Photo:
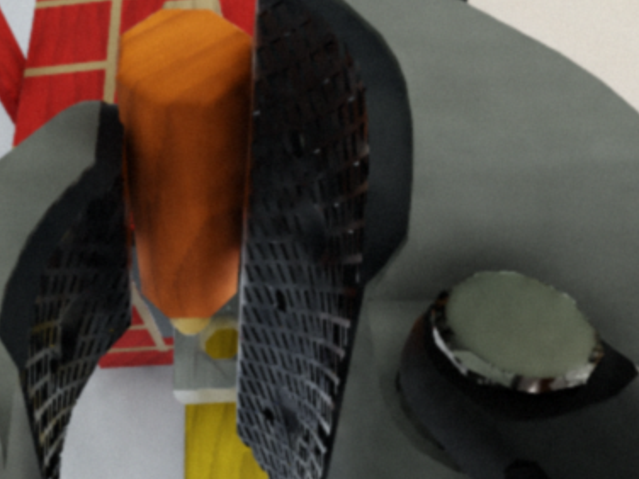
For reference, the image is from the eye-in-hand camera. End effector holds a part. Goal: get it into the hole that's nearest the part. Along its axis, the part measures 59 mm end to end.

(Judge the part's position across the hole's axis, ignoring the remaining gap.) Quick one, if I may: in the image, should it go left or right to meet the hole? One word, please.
right
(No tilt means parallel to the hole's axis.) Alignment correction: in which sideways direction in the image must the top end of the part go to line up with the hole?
Left
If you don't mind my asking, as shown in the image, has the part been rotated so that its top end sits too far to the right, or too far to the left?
Its top end sits 10° too far to the right.
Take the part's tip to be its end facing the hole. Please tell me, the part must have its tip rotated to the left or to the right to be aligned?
To the right.
